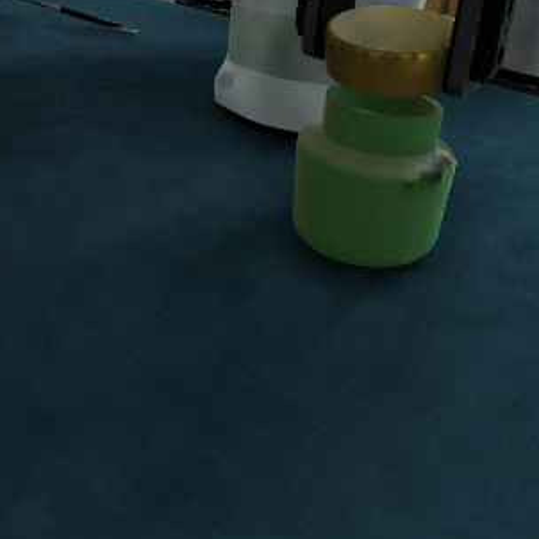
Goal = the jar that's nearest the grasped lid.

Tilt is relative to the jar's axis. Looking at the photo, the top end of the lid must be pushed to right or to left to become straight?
right
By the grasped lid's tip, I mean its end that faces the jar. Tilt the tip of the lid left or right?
Left
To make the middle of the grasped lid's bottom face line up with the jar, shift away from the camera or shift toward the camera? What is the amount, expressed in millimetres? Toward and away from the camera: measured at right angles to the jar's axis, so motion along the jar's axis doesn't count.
Unclear from this view: probably between 8.0 mm toward and 3.0 mm away. A closer look or another angle would help.
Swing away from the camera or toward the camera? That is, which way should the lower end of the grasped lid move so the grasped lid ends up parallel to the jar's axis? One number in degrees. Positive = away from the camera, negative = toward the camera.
-13
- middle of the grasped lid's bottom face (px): (393, 66)
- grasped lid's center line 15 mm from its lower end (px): (395, 25)
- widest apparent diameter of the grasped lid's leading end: 134 px
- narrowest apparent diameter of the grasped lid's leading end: 56 px
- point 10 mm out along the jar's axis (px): (389, 72)
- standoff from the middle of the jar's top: 12.1 mm
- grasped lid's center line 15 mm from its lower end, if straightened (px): (400, 24)
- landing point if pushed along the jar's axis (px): (387, 99)
